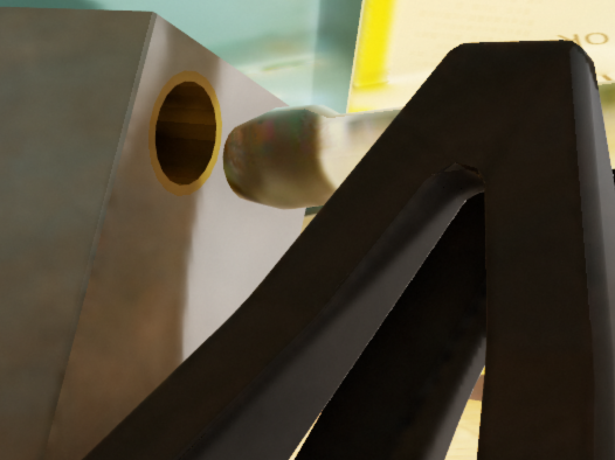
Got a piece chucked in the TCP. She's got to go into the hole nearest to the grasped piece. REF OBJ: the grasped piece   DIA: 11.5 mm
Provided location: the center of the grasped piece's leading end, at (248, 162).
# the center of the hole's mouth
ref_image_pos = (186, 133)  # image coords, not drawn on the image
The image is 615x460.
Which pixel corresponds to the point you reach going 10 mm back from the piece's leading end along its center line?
(318, 155)

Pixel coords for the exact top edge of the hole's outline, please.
(191, 81)

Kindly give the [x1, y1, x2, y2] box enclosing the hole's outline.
[155, 81, 216, 185]

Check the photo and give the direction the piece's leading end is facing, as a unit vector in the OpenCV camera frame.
[-0.82, 0.09, 0.56]

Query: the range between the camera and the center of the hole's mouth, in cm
15.0 cm

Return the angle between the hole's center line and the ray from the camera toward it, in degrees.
55

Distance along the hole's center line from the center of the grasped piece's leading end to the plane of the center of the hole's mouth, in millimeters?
8.9 mm

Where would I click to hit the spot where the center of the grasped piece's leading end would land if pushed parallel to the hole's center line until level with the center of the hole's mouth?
(184, 156)

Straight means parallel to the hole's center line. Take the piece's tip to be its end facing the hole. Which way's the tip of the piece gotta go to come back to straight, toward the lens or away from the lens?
Toward

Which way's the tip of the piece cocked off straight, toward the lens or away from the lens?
Away

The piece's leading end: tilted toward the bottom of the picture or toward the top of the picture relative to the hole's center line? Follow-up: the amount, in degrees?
9° down

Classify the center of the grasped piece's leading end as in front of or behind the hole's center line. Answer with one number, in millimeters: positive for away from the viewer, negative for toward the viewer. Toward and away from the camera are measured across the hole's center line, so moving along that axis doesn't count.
-0.1
